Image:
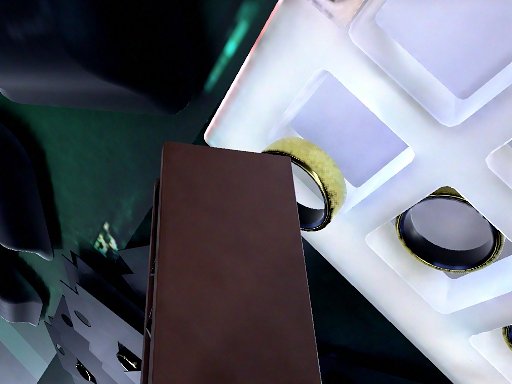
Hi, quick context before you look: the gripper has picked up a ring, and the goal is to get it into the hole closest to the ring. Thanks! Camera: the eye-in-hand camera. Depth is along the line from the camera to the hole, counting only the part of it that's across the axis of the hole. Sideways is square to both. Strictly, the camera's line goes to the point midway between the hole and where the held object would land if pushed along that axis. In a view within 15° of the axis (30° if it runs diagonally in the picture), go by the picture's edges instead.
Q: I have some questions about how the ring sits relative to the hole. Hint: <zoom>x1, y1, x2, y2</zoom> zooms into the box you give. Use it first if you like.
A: <zoom>160, 10, 470, 320</zoom>
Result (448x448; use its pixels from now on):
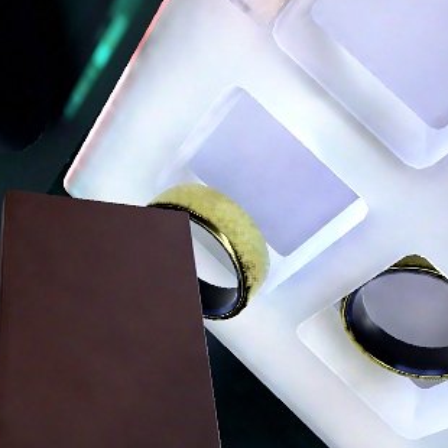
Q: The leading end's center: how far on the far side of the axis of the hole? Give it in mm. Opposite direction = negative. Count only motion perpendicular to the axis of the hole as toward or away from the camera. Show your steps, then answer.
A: Leading end at x=209, y=241, hole at x=247, y=199
Gap along the axis ≈ 3.3 mm
Pushed straight in, it lands at x=218, y=232
Its miss has a component of 43.8 px away from the camera
Scale that way ≈ 4.77 px/mm
Offset = 43.8 / 4.77 = 9.2 mm
Answer: +9.2
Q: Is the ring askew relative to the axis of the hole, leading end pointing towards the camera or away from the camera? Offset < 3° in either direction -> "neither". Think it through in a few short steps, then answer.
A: If it were straight, the ring would be seen about 41° from end-on
It's seen about 50° from end-on
Its back end leans 50 - 41 = 9° away from the camera, so its leading end points towards the camera
Answer: Towards
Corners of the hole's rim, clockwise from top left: x=233, y=79, x=372, y=209, x=258, y=298, x=149, y=192
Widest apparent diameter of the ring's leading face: 139 px
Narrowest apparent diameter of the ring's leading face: 89 px
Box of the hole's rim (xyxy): [149, 79, 372, 298]
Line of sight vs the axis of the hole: 36°
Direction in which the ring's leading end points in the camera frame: [0.61, -0.57, 0.55]
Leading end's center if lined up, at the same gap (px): x=239, y=208
